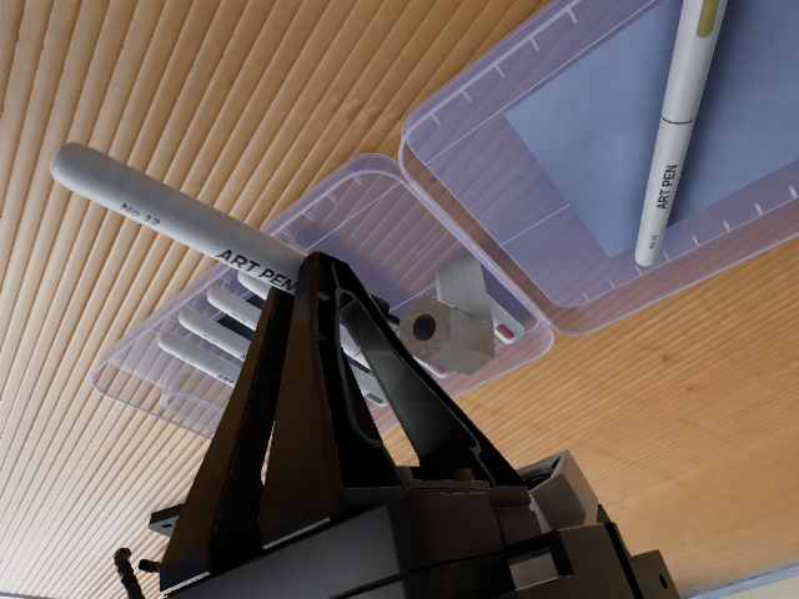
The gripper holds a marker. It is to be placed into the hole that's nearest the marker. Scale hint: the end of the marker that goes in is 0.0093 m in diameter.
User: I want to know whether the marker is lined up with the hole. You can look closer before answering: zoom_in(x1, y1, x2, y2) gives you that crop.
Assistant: zoom_in(380, 260, 540, 420)
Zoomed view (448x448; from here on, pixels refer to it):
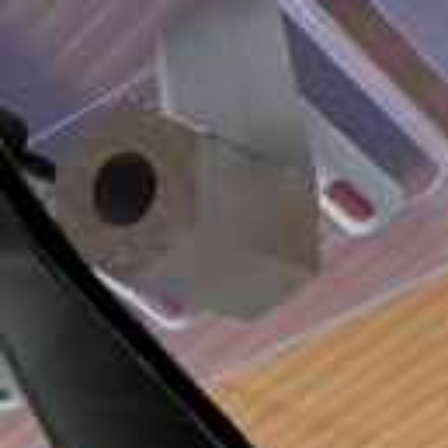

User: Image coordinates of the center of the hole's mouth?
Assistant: [124, 189]

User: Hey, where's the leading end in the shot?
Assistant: [54, 175]

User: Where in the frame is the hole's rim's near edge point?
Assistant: [154, 200]

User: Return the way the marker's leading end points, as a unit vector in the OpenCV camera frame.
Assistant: [0.67, 0.34, 0.66]

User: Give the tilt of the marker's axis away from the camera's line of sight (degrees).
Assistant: 48°

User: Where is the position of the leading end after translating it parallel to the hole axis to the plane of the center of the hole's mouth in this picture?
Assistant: [191, 224]

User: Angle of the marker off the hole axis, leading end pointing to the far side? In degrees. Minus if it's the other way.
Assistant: -9

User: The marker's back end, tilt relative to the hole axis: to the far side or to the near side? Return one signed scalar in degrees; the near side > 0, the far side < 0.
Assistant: -9

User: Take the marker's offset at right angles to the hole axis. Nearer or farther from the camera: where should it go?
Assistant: farther

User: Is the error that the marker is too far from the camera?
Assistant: No
